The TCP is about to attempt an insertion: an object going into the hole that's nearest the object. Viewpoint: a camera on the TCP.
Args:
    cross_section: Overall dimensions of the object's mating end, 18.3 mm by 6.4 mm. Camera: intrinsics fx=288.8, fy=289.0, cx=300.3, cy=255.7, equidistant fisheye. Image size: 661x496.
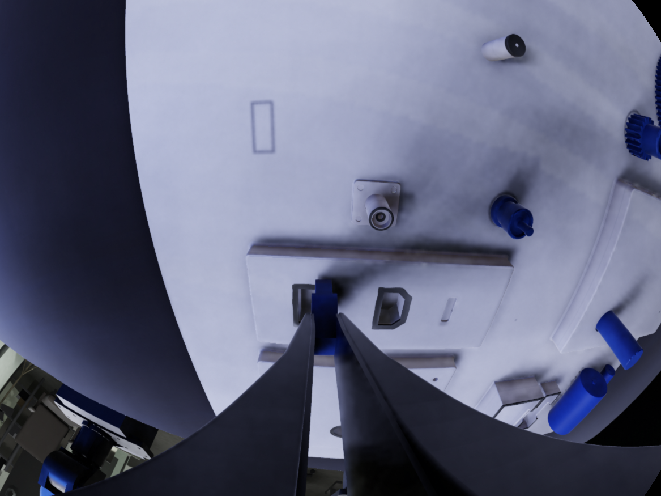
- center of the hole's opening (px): [306, 307]

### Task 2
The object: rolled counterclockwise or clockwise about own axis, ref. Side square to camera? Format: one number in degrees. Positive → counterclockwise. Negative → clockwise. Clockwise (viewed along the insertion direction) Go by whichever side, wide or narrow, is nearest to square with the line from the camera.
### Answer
-4
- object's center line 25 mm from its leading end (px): [324, 344]
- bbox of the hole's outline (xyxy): [297, 288, 315, 324]

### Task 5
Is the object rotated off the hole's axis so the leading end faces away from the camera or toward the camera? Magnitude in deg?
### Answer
toward, 4°

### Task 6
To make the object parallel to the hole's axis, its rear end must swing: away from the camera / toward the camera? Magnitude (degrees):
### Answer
toward, 4°

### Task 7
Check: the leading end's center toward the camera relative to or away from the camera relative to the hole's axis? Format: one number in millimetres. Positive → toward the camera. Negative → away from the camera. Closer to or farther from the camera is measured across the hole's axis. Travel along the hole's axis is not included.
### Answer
7.6

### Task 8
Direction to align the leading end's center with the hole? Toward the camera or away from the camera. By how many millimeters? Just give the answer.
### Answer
away, 7.6 mm
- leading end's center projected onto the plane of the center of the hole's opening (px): [322, 295]
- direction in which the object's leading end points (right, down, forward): [0.03, -0.56, 0.83]

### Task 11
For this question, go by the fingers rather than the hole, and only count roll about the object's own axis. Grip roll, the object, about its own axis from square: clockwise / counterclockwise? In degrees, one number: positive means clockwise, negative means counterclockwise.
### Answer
0
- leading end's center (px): [322, 296]

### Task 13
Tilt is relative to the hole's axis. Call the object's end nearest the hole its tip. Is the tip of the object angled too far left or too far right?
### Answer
Too far left

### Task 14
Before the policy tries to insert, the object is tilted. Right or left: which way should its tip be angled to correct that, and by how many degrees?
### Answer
Right, 5 degrees

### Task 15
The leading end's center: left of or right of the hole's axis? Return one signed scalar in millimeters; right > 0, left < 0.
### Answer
6.2

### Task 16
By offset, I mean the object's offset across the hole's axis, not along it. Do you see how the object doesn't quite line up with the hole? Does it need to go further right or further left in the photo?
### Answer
It needs to go further left.
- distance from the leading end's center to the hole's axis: 9.7 mm
